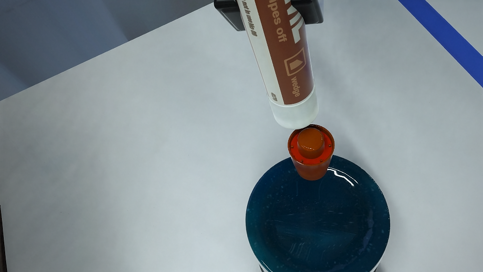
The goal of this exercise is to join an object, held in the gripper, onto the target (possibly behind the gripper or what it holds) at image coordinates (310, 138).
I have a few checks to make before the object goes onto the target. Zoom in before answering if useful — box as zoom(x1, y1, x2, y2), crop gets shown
zoom(240, 30, 370, 160)
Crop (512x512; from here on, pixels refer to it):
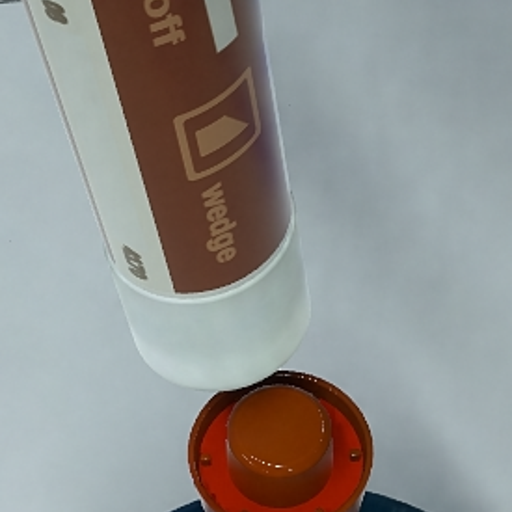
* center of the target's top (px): (278, 425)
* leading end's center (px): (220, 316)
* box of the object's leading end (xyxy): [133, 243, 310, 393]
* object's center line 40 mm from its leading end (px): (153, 44)
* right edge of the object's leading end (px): (310, 304)
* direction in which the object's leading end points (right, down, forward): [0.25, 0.49, 0.84]
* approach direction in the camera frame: [0.18, 0.45, 0.87]
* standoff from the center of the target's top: 3.4 mm
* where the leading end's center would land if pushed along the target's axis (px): (222, 333)
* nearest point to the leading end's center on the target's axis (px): (277, 410)
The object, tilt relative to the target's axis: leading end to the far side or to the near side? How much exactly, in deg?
near side, 3°
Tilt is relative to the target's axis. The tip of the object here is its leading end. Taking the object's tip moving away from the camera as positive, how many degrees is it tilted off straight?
-3°
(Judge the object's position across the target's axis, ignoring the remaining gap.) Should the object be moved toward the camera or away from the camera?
toward the camera
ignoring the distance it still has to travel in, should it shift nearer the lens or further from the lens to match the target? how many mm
nearer the lens, 11.2 mm
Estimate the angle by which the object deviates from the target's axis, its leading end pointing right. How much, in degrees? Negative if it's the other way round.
4
